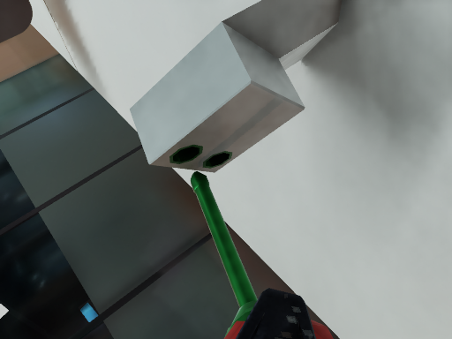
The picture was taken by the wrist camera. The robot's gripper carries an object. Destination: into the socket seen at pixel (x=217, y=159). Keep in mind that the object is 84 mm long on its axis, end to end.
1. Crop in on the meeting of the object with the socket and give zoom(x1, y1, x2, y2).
zoom(120, 110, 270, 260)
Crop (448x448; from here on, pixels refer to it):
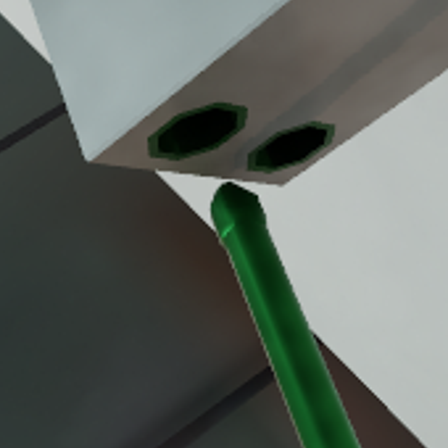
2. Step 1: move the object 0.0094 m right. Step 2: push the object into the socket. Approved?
No. Swing the object's back end 22° away from the camera, pivoting on its leading end. Then make that move, and slide it straight in.
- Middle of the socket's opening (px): (291, 148)
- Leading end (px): (226, 188)
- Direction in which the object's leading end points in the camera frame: [-0.32, -0.66, 0.68]
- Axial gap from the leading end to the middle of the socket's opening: 0.0019 m
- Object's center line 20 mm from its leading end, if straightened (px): (284, 334)
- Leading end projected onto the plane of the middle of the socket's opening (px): (221, 175)
